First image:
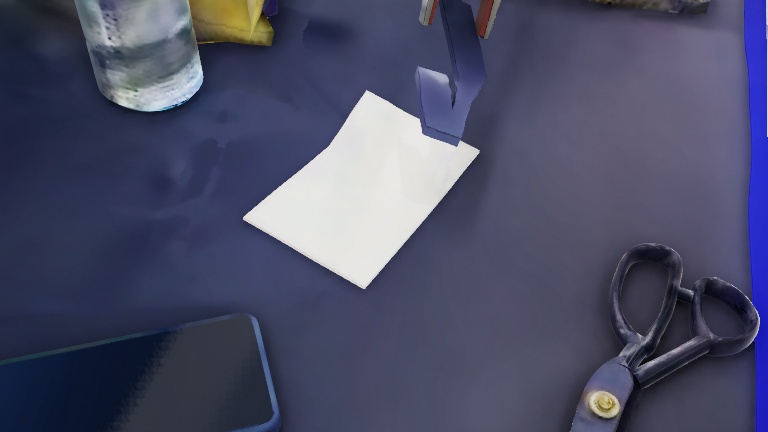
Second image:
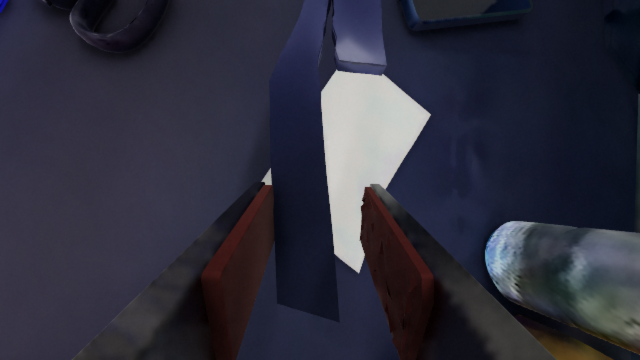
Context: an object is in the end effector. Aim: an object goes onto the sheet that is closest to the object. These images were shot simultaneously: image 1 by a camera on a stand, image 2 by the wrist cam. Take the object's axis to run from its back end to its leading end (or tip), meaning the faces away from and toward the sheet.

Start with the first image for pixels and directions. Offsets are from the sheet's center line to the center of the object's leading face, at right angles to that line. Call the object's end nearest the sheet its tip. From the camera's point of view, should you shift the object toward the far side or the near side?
The near side
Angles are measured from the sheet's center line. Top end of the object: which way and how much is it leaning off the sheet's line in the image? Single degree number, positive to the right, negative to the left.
12.8°
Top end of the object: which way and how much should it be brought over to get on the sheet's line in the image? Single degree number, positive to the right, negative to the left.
-12.8°
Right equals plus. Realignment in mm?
-49.8 mm
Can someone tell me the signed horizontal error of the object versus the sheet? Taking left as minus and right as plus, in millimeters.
+49.8 mm
